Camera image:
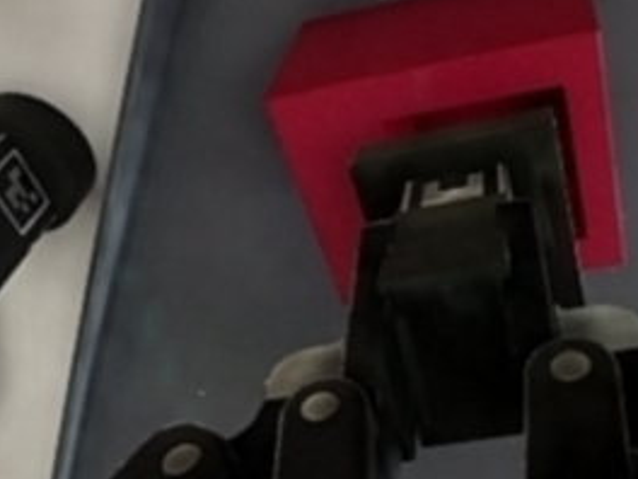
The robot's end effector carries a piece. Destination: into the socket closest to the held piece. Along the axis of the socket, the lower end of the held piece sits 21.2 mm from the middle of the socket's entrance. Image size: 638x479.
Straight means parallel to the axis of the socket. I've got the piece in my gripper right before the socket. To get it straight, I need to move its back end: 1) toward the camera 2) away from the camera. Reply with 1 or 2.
2
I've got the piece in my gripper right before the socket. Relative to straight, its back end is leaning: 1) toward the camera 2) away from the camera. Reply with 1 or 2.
1
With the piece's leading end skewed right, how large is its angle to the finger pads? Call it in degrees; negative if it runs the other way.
1
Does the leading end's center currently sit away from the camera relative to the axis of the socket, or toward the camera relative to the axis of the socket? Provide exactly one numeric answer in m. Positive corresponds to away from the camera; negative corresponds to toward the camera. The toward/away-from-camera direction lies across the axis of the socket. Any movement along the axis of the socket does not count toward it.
-0.004
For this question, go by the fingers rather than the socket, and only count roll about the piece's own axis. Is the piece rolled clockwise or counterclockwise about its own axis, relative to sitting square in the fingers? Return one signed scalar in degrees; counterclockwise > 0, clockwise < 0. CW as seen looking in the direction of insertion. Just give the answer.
1
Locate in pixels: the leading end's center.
[473, 214]
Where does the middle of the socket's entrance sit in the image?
[488, 182]
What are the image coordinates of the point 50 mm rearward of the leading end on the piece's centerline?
[465, 329]
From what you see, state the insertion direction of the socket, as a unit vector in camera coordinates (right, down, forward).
[0.08, -0.63, 0.77]
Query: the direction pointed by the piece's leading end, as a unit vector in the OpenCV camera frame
[0.08, -0.49, 0.87]
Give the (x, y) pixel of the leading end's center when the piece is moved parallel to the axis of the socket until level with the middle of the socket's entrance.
[475, 166]
